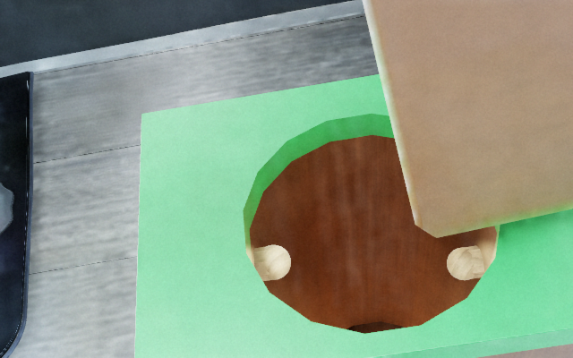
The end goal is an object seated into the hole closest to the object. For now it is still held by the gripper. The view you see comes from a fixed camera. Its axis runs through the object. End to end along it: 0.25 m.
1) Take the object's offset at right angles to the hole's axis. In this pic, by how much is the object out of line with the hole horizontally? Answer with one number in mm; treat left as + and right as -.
-29 mm
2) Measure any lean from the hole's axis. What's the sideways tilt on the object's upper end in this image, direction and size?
Left, 7°
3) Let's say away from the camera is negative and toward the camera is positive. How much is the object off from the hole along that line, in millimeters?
-12 mm
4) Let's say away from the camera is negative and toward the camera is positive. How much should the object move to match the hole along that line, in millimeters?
+12 mm
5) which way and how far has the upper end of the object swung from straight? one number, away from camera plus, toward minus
-4°
